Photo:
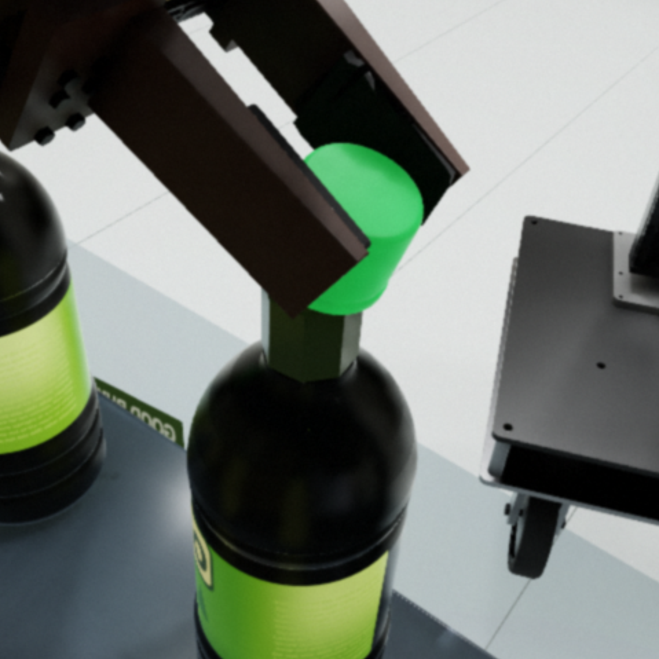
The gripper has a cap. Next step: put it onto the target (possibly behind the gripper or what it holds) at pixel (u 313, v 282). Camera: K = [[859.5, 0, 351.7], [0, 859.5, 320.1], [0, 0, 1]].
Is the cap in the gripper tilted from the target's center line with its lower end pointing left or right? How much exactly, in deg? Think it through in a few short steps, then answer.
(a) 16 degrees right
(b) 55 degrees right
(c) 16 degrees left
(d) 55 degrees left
Lower end at (325, 262)
20 mm back along its center line: (355, 204)
If it were straight, that would be at (330, 189)
The difference has a component of 26.0 px right
At about 4.63 px/mm, that's 26.0 / 4.63 = 5.6 mm
Its upper end leans asin(5.6 / 20) = 16° that way, so its lower end points left
Final answer: c

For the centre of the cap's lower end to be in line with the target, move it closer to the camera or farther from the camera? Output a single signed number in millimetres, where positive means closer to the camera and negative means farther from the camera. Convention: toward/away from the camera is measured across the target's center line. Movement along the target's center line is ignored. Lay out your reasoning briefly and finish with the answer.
Lower end at (325, 262), target at (313, 282)
Gap along the axis ≈ 6.7 mm
Pushed straight on, it lands at (323, 285)
Its miss has a component of 1.7 px closer to the camera
Scale that way ≈ 2.66 px/mm
Offset = 1.7 / 2.66 = 0.6 mm
Final answer: -0.6

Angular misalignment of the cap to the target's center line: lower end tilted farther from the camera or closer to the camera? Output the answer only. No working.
Farther

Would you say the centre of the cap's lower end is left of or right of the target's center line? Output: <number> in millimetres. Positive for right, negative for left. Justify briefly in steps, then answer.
Lower end at (325, 262), target at (313, 282)
Gap along the axis ≈ 6.7 mm
Pushed straight on, it lands at (323, 285)
Its miss has a component of 9.9 px right
Scale that way ≈ 4.21 px/mm
Offset = 9.9 / 4.21 = 2.4 mm
Final answer: +2.4
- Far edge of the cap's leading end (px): (331, 217)
